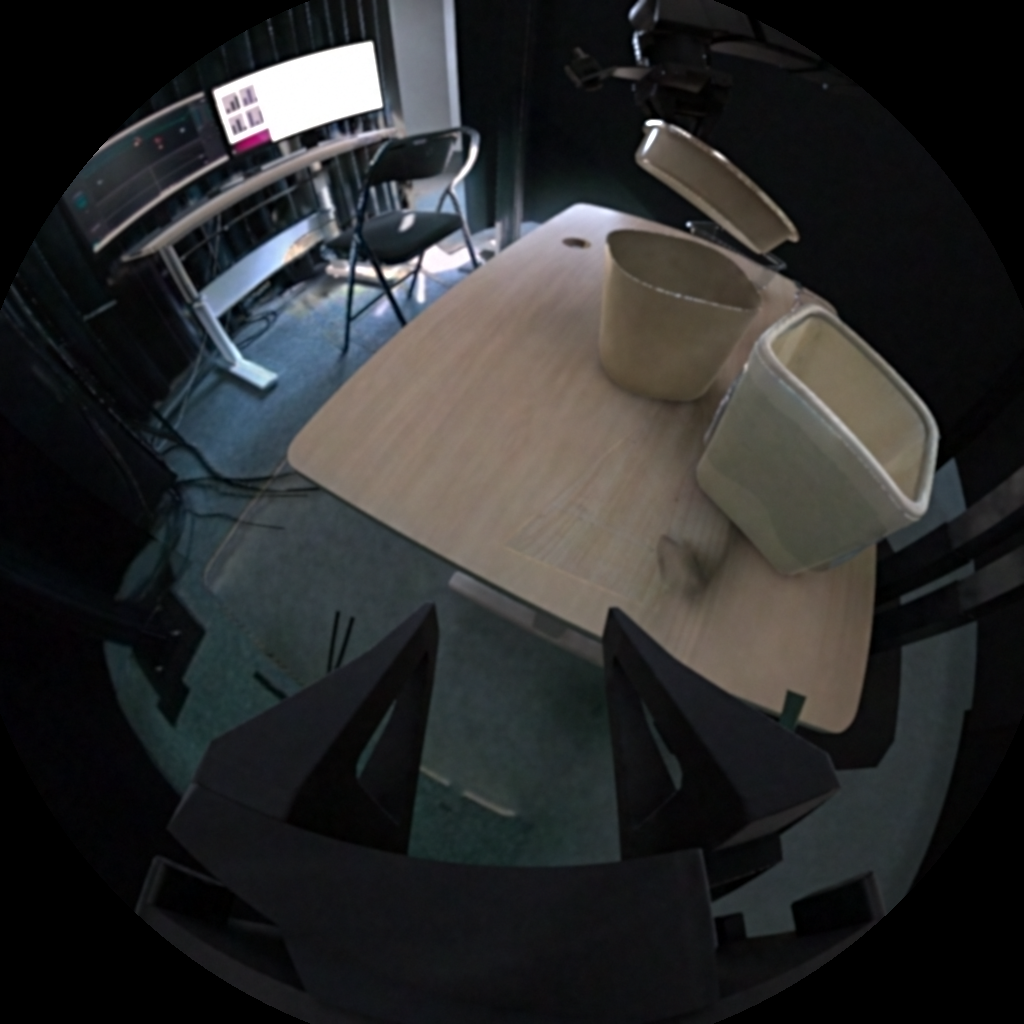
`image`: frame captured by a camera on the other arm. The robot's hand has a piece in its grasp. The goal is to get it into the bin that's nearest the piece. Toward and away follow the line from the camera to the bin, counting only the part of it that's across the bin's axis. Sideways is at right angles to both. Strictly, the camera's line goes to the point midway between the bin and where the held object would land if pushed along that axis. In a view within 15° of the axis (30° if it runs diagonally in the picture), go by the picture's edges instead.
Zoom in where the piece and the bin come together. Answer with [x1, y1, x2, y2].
[550, 110, 870, 430]
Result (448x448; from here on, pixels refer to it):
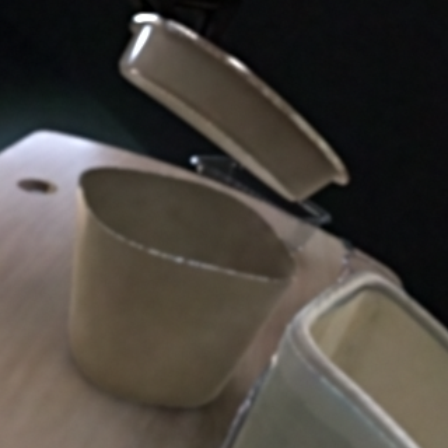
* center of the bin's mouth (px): (189,214)
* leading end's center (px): (207,130)
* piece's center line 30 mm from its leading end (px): (234,97)
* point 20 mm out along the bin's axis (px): (197,188)
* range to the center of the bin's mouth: 37.8 cm
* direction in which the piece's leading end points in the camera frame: [-0.43, 0.47, 0.77]
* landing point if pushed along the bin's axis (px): (186,206)
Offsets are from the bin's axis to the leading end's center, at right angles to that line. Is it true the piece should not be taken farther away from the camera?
Yes
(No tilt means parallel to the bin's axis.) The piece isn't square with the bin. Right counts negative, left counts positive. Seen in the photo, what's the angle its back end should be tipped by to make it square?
21°
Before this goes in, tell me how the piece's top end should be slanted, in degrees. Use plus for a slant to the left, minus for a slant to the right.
+21°
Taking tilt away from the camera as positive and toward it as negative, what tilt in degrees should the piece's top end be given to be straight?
-16°
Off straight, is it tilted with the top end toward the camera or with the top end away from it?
Top away
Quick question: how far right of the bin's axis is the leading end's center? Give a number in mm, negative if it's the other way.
-3.6
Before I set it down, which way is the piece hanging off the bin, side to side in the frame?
Left
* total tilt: 26°
